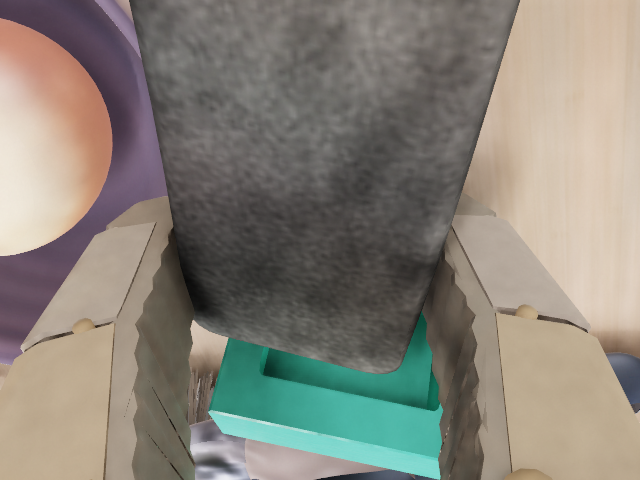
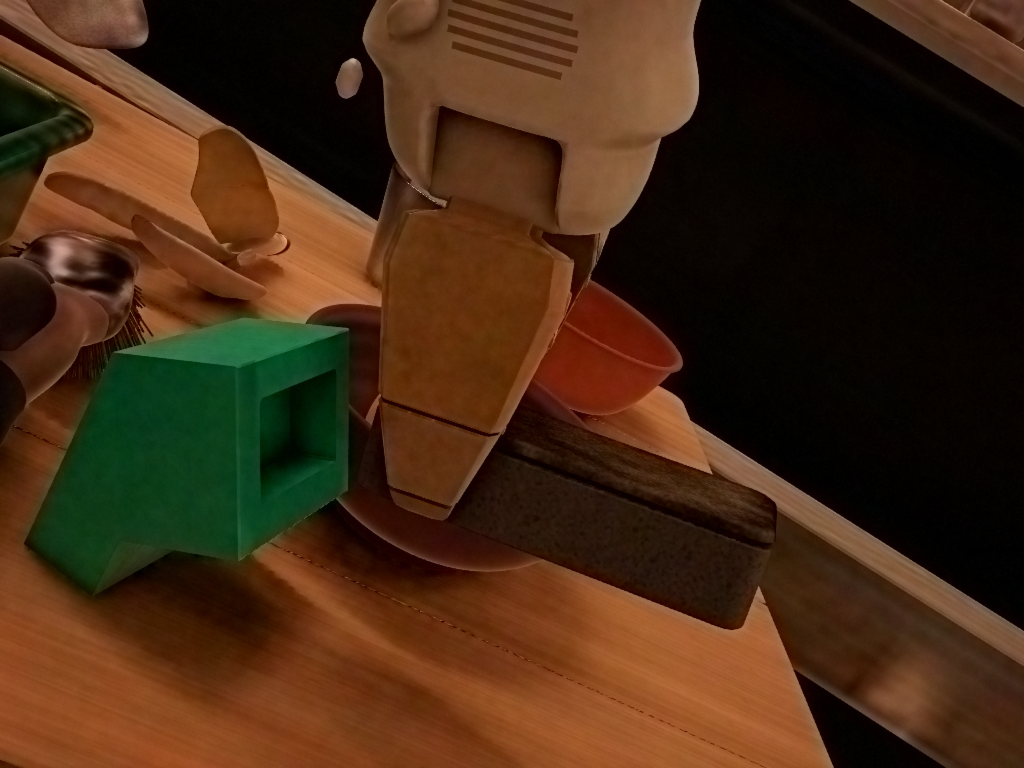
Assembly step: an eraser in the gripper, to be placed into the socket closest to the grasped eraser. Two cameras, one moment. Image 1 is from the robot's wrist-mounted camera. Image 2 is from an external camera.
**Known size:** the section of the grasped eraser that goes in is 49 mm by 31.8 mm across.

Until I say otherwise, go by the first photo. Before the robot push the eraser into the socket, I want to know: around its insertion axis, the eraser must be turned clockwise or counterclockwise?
Counterclockwise
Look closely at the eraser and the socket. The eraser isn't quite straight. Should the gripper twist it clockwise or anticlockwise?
anticlockwise
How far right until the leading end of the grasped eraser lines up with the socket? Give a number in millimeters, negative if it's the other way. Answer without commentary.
15
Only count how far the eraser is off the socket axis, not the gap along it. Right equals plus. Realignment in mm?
15 mm
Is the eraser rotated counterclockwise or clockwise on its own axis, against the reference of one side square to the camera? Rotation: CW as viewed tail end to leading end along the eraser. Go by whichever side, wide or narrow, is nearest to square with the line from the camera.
clockwise
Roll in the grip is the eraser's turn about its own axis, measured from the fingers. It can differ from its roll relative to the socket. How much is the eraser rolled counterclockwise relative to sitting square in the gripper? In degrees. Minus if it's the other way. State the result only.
-16.2
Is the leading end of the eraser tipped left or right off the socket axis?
right
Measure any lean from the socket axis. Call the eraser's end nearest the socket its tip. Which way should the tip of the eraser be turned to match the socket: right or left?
Left
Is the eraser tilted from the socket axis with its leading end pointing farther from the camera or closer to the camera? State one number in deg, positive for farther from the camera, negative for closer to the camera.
-14.1
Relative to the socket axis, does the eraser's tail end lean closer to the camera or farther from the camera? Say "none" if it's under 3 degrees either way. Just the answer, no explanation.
farther
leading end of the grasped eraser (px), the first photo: (308, 302)
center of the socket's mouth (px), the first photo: (357, 334)
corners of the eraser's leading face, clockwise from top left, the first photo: (246, 236), (404, 273), (383, 380), (202, 334)
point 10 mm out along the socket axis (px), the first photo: (362, 324)
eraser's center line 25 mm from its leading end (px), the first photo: (313, 235)
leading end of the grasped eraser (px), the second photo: (389, 424)
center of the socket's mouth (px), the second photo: (300, 432)
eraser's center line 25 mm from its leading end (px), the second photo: (458, 450)
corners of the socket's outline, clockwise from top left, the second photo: (259, 399), (336, 368), (336, 461), (260, 504)
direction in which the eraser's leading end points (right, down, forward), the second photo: [-0.93, -0.33, 0.18]
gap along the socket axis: 25 mm
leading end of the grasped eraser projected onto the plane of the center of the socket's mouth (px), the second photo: (322, 415)
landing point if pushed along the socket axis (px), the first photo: (305, 331)
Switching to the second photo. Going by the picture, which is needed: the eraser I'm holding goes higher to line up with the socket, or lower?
lower
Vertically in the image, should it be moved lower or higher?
Lower
